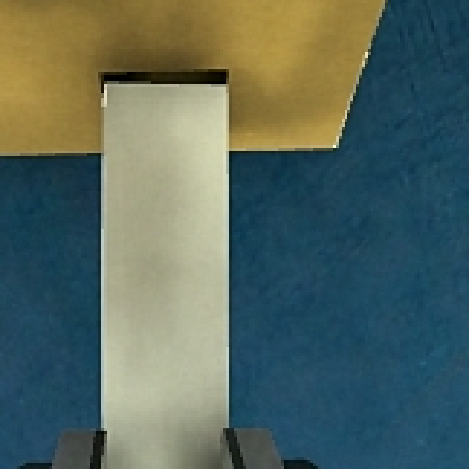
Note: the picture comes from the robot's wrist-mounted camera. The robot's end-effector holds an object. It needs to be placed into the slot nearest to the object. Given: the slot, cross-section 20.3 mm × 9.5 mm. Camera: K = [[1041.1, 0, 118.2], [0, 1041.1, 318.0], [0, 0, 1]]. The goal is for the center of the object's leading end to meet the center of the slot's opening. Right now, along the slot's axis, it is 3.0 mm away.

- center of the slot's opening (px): (163, 86)
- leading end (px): (163, 91)
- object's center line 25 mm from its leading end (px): (163, 249)
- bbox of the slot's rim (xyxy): [98, 69, 228, 101]
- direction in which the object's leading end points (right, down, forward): [0.00, -1.00, 0.08]
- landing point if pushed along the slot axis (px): (163, 74)
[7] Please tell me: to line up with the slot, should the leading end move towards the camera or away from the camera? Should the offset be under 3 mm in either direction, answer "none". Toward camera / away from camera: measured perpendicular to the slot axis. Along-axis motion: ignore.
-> away
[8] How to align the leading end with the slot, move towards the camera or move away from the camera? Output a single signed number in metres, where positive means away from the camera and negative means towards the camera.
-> 0.0040
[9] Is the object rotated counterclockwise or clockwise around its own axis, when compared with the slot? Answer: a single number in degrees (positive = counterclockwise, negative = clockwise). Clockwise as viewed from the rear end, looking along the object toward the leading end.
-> -7
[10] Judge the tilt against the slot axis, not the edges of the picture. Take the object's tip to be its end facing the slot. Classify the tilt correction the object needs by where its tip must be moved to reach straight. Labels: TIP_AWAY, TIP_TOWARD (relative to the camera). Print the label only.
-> TIP_AWAY
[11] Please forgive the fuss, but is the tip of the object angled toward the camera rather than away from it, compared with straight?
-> Yes
